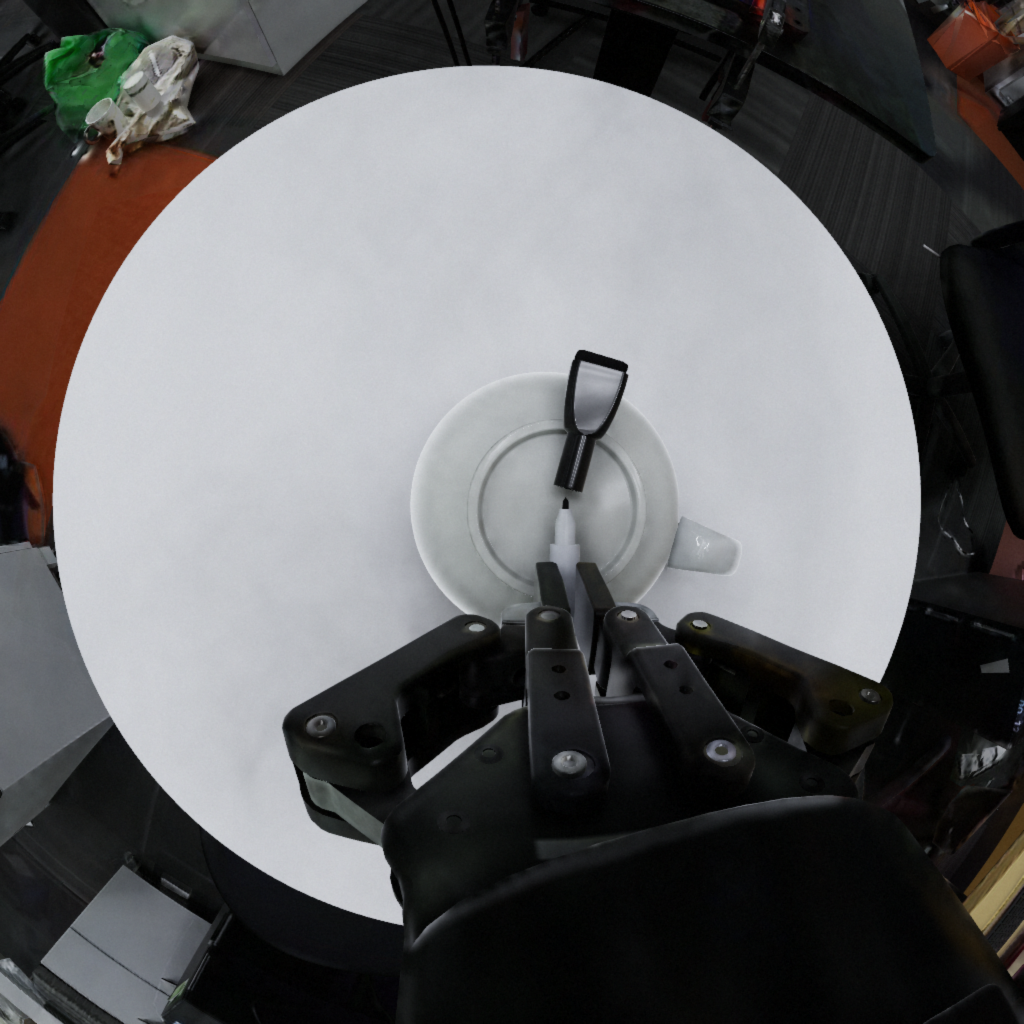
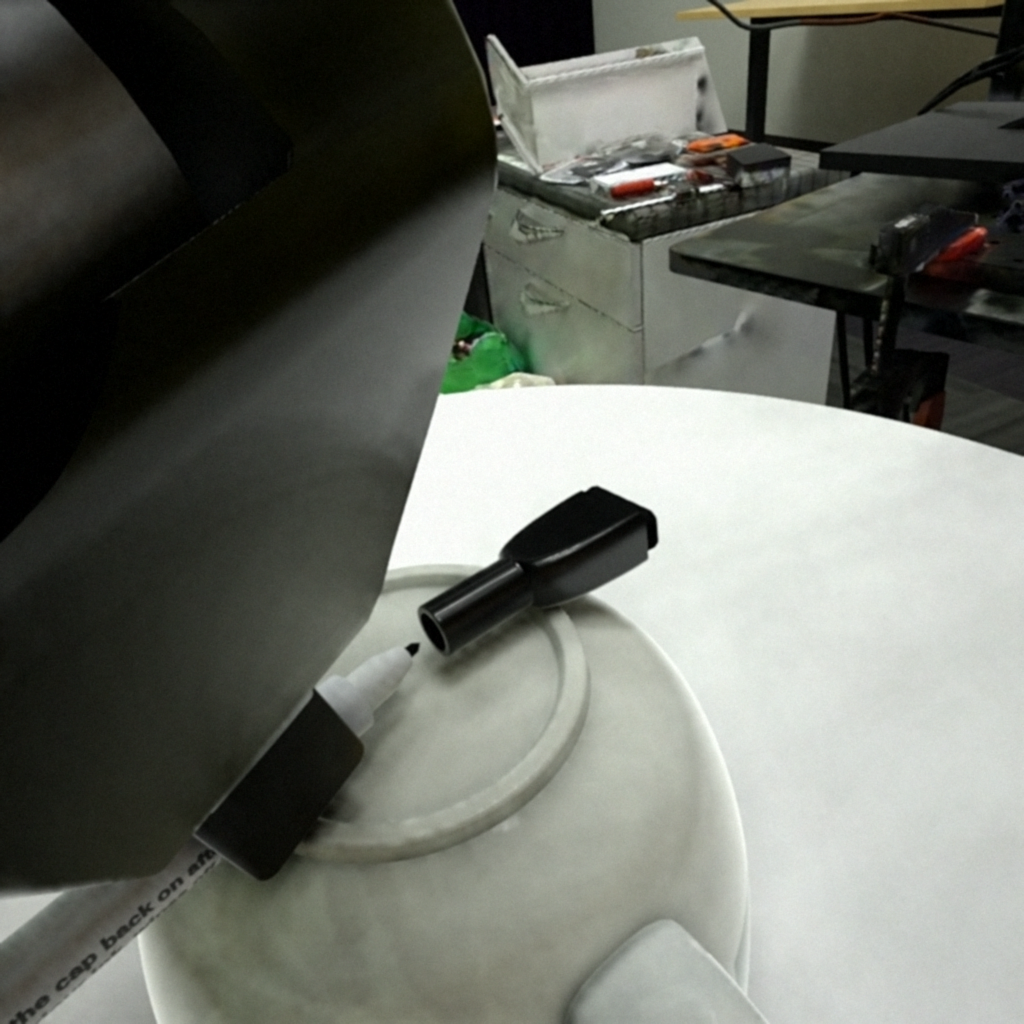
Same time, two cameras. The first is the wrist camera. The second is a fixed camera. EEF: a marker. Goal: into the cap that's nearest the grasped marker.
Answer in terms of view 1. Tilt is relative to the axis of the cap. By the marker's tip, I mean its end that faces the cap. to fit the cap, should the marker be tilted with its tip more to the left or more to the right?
right
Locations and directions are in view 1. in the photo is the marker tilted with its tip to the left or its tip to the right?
left
